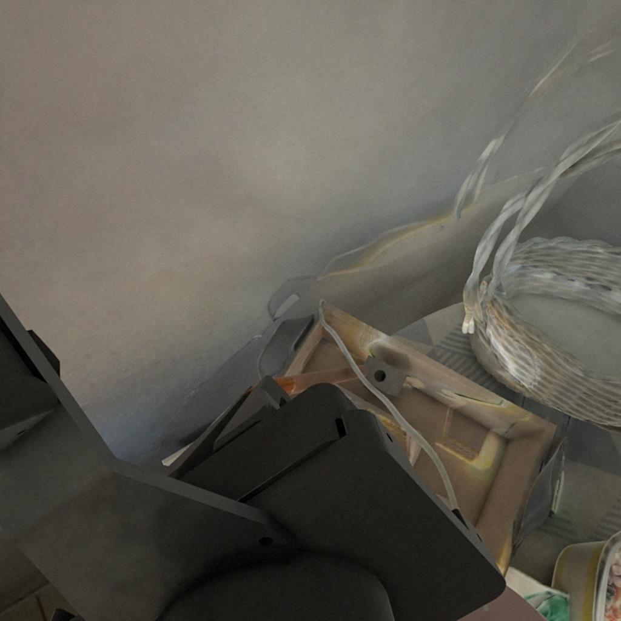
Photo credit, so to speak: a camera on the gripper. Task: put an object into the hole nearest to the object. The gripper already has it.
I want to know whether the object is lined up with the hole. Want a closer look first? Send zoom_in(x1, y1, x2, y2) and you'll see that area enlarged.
zoom_in(320, 330, 420, 430)
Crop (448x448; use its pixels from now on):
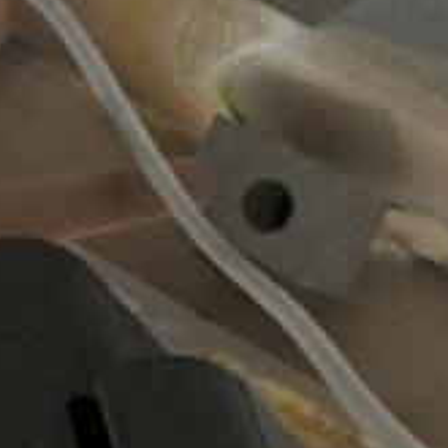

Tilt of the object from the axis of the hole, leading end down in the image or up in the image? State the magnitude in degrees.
up, 8.3°

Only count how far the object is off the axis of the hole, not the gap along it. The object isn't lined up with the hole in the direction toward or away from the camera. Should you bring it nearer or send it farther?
Nearer

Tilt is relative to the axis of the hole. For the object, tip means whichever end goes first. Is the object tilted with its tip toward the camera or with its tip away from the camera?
It's tilted 9.6° with its tip away from the camera.

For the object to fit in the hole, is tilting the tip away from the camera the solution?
No
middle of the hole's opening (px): (267, 206)
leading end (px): (188, 183)
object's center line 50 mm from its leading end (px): (98, 201)
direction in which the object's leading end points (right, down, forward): [0.39, 0.07, 0.92]
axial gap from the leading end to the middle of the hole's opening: 30.3 mm
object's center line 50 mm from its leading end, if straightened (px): (65, 140)
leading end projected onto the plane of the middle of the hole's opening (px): (249, 204)
